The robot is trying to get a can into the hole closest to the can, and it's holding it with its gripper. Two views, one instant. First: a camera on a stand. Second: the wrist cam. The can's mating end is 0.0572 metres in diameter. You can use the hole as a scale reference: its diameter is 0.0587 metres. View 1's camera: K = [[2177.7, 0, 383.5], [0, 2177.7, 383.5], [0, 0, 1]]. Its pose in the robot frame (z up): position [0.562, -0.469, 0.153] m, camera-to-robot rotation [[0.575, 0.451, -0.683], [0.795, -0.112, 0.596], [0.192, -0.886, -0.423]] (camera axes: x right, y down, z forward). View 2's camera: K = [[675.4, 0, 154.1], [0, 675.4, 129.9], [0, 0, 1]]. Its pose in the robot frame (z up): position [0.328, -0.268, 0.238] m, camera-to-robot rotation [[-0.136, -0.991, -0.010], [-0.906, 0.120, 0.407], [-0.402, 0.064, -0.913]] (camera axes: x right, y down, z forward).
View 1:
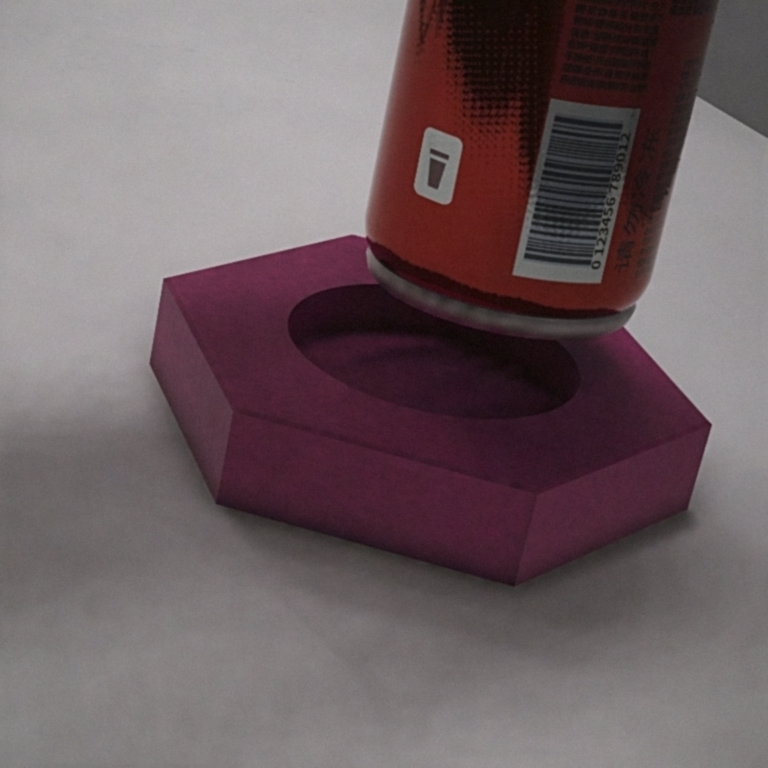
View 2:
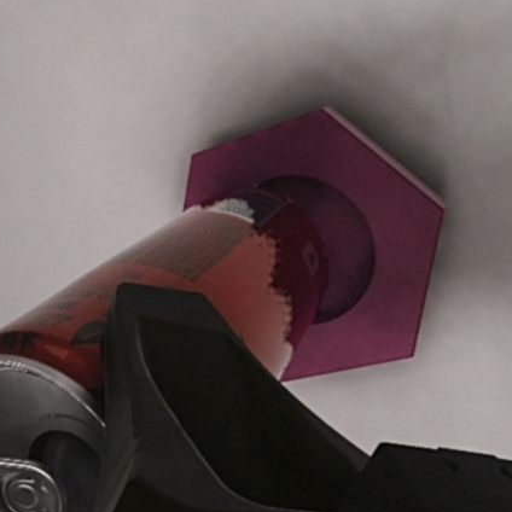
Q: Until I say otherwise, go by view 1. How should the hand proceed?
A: Swing the can's rear end 4 deg to the near side, pivoting on its leading end. Move the can 10 mm left and 7 mm to the near side. Then push it straight in.

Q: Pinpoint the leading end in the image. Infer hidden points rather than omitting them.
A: (498, 291)

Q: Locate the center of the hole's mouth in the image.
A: (434, 347)

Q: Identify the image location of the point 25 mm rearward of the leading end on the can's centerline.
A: (524, 170)

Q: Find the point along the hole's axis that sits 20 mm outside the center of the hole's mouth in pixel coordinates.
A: (455, 254)

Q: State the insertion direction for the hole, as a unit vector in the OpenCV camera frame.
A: [-0.19, 0.89, 0.42]

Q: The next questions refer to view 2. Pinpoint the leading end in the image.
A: (257, 255)

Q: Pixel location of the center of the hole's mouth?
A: (295, 250)

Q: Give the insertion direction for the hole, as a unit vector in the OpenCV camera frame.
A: [0.40, -0.06, 0.91]

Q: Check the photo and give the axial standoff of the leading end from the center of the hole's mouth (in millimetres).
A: 12

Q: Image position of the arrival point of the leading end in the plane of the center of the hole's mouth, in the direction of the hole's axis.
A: (265, 248)

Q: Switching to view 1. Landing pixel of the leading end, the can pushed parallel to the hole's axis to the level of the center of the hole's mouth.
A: (485, 344)

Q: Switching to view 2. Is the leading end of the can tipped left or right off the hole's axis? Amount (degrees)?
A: 2 deg right

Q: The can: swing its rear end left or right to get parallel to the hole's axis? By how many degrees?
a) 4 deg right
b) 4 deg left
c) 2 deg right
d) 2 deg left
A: c
